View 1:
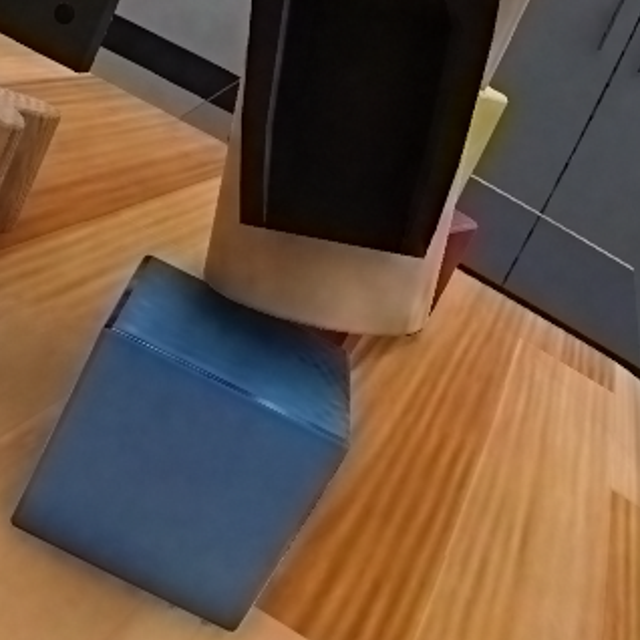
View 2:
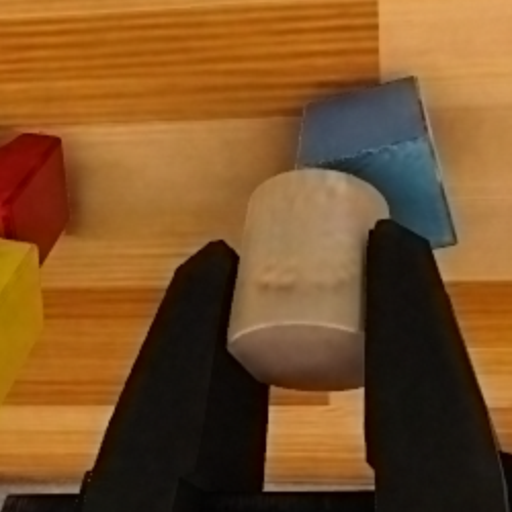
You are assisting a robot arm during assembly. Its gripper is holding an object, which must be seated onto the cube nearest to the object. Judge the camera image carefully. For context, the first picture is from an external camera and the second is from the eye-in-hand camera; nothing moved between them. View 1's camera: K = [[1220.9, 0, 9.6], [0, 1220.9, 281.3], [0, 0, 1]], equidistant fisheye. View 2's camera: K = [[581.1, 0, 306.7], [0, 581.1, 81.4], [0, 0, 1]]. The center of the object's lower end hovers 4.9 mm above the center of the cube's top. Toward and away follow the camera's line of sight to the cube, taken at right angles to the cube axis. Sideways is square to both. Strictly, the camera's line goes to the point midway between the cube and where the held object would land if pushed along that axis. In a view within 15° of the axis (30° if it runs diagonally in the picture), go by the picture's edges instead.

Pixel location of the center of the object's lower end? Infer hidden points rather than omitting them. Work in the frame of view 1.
(314, 299)

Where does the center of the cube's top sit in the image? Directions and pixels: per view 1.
(241, 339)

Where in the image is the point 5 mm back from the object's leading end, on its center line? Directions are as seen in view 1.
(322, 261)

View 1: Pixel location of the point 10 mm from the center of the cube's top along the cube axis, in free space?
(277, 267)

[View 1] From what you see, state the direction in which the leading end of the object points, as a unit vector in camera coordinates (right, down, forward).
[-0.16, 0.95, 0.25]

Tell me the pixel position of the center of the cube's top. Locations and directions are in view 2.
(379, 208)

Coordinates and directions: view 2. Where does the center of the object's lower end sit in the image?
(318, 210)

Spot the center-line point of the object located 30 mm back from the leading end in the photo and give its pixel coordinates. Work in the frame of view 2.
(309, 359)

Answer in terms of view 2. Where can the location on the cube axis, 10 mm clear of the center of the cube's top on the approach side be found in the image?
(381, 241)

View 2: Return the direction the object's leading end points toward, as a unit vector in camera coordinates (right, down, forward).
[0.06, -0.68, 0.73]

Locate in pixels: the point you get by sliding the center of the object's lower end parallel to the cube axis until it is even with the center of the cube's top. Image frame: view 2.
(319, 195)

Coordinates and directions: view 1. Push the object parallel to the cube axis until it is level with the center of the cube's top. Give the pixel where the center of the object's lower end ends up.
(297, 332)

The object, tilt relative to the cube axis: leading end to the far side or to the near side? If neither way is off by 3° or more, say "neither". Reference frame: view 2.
near side

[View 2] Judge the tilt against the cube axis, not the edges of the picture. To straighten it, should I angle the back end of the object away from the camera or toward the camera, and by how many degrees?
Toward the camera, 15 degrees

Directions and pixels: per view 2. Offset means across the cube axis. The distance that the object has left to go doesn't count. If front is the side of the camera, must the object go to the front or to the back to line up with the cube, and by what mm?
To the back, 3.5 mm.

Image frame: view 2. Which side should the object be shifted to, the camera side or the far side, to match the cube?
The far side, 3.5 mm.

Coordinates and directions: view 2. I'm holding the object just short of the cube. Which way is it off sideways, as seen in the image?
Left.

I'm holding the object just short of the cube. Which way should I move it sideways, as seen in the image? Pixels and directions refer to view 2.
Right.

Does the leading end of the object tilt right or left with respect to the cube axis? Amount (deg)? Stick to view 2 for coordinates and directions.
right, 1°

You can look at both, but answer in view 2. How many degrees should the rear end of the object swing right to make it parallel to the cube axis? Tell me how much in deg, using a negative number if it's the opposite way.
1

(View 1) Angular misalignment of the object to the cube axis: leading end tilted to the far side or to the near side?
near side
